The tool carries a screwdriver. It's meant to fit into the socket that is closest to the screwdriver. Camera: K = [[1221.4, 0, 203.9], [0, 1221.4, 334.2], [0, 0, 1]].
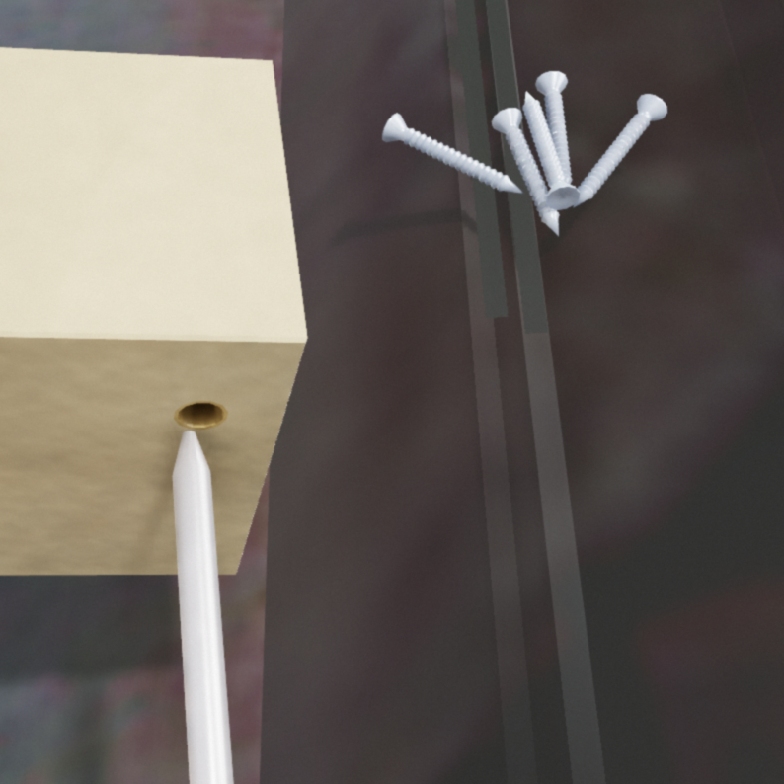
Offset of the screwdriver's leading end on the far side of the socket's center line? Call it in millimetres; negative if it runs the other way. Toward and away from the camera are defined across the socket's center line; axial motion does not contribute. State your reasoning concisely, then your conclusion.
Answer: Leading end at (188, 433), socket at (200, 415)
Gap along the axis ≈ 0.9 mm
Pushed straight in, it lands at (188, 428)
Its miss has a component of 12.3 px away from the camera
Scale that way ≈ 3.85 px/mm
Offset = 12.3 / 3.85 = 3.2 mm
Final answer: +3.2
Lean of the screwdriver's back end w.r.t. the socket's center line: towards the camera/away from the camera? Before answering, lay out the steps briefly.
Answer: Leading end at (188, 433)
30 mm back along its center line: (202, 648)
If it were straight, that would be at (200, 642)
The difference has a component of 6.3 px away from the camera
At about 3.06 px/mm, that's 6.3 / 3.06 = 2.1 mm
Its back end leans asin(2.1 / 30) = 4° that way, so its leading end points towards the camera
Final answer: Away
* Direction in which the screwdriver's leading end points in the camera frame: [-0.06, -0.85, 0.53]
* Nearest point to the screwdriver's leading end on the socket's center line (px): (201, 420)
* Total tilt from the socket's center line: 4°
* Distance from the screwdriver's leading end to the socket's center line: 3.7 mm
